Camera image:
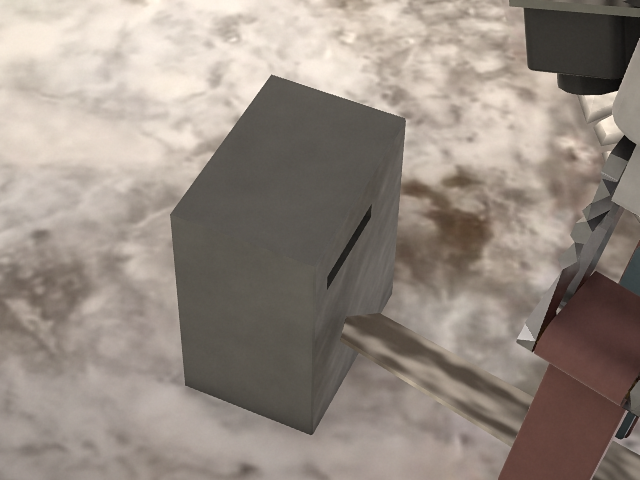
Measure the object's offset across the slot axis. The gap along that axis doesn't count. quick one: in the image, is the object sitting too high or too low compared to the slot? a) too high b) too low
b

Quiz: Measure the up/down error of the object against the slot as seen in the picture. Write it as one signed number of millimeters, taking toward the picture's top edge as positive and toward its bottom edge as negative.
-20 mm

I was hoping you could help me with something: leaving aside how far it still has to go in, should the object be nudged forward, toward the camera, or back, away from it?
forward

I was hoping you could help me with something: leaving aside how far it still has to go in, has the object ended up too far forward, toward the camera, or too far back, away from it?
back

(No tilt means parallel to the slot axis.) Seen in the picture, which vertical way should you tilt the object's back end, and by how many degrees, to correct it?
Up, 9°

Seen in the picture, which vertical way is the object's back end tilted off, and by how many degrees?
Down, 9°

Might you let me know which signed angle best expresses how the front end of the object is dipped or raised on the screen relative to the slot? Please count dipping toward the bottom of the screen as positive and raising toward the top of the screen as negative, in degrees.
-9°

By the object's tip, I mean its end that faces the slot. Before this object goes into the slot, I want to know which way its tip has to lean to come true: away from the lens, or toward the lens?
Toward the lens

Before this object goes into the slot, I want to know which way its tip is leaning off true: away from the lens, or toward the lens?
Away from the lens

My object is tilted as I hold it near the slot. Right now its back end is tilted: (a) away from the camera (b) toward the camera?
b
